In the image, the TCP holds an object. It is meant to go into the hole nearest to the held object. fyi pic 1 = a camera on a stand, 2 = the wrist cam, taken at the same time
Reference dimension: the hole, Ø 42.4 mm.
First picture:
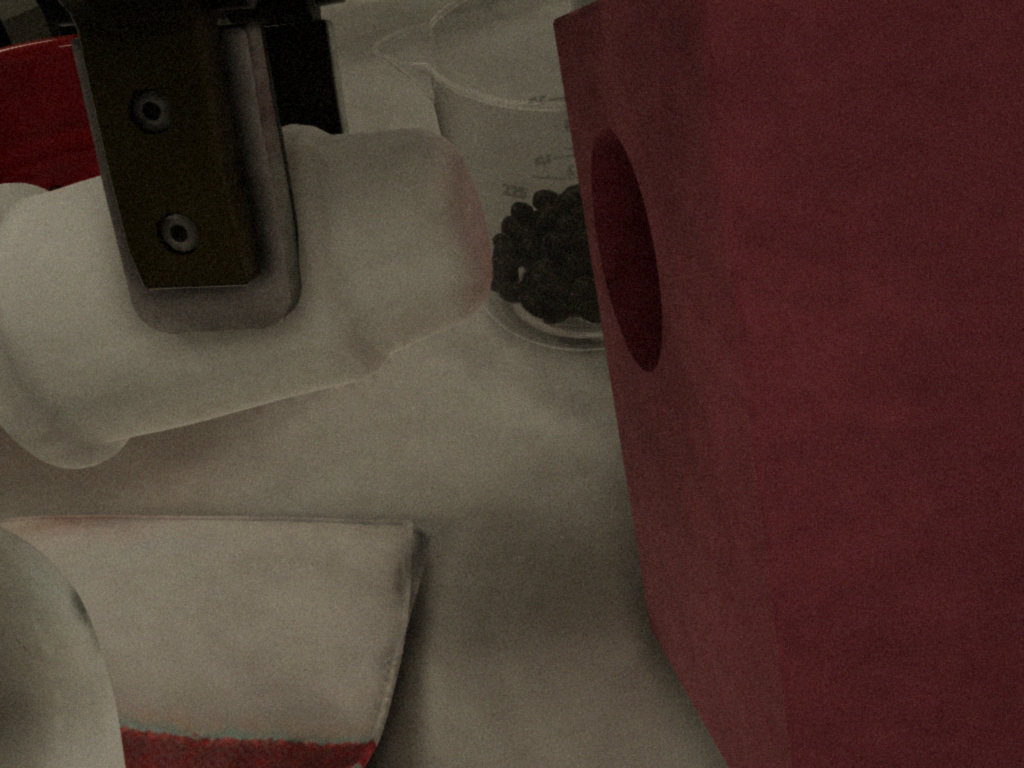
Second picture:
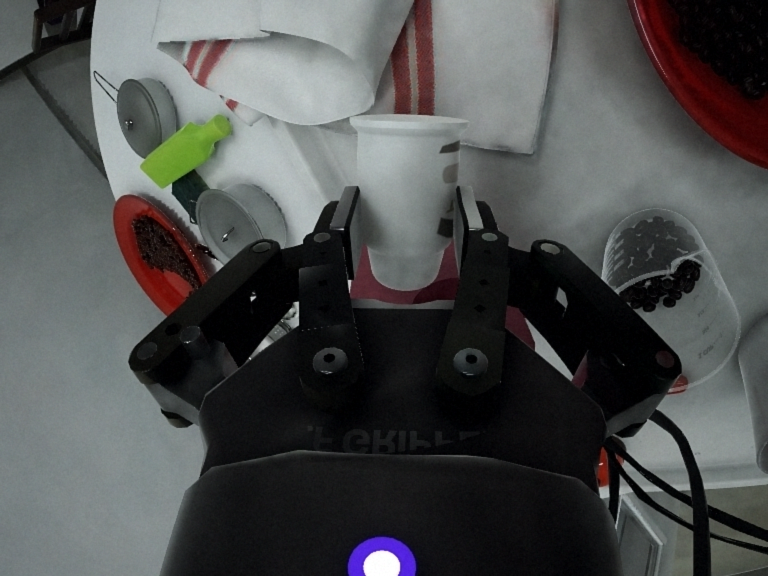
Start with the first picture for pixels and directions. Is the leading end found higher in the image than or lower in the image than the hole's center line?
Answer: Higher
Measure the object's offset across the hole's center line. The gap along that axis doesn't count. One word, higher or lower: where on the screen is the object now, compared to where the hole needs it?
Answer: higher
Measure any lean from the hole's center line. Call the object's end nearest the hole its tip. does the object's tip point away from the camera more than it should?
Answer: no
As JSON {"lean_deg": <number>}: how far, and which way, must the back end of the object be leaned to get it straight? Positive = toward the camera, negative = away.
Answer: {"lean_deg": 14}
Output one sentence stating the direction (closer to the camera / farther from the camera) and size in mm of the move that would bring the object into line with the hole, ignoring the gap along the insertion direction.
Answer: Move it 21.7 mm farther from the camera.
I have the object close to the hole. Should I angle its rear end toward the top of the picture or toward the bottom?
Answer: Top
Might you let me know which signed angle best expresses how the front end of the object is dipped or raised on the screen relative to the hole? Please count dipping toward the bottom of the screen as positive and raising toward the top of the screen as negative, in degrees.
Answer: -3°
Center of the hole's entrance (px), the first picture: [623, 251]
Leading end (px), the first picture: [475, 216]
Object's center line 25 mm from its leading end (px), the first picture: [318, 257]
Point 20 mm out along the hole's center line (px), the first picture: [510, 274]
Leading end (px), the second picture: [404, 280]
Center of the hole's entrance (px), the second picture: [452, 300]
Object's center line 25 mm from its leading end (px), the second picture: [406, 227]
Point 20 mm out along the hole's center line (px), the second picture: [447, 267]
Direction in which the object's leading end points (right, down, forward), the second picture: [-0.01, 0.88, 0.48]
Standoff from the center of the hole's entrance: 25.8 mm
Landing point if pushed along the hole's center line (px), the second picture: [415, 324]
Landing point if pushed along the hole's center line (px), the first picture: [643, 182]
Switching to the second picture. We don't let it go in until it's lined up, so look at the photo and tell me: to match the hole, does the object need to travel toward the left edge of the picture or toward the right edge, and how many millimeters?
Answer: Toward the right edge, 20.4 mm
